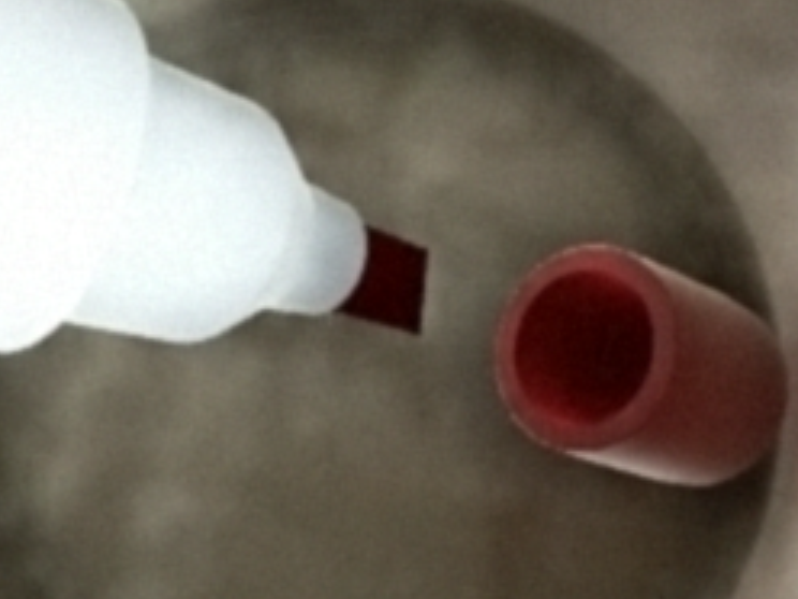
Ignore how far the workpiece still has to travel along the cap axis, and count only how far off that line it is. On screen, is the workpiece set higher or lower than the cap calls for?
lower
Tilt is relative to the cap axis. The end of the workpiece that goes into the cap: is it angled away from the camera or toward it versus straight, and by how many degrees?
Toward the camera, 2°
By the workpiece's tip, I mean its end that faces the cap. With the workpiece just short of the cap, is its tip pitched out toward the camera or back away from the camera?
Out toward the camera
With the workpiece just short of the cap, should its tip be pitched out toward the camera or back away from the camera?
Back away from the camera
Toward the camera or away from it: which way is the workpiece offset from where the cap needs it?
Toward
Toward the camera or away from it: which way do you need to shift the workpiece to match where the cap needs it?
Away
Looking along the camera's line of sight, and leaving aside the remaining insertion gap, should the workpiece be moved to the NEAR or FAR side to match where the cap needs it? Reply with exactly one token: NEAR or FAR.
FAR
